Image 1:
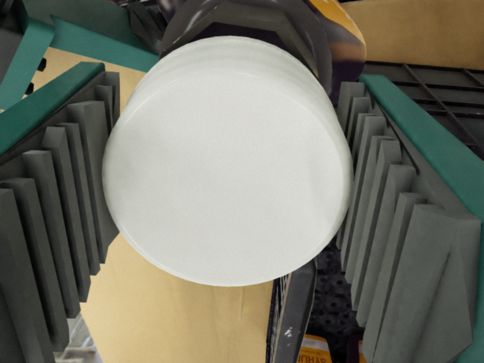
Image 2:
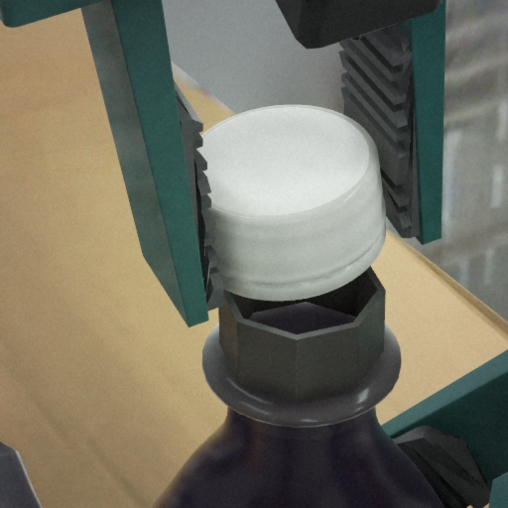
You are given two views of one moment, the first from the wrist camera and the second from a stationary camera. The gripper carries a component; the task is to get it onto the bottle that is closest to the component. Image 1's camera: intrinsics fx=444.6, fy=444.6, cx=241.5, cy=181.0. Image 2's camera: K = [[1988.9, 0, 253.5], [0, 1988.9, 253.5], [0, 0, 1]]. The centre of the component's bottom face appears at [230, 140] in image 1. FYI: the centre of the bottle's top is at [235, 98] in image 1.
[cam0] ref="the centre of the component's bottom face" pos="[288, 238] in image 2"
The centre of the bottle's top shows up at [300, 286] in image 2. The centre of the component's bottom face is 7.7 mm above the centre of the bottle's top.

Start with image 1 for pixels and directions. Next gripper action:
Swing the component's back end 6 deg left, pivoting on its leading end. Move the component 2 mm left and 5 mm toward the camera. Then guide it straight on.
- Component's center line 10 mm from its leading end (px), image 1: [229, 166]
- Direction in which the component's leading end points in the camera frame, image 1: [0.00, -0.49, 0.87]
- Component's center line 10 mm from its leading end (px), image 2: [283, 196]
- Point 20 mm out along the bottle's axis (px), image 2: [302, 200]
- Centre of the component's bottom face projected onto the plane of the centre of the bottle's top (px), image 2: [288, 271]
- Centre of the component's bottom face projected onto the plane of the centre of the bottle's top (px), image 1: [235, 125]
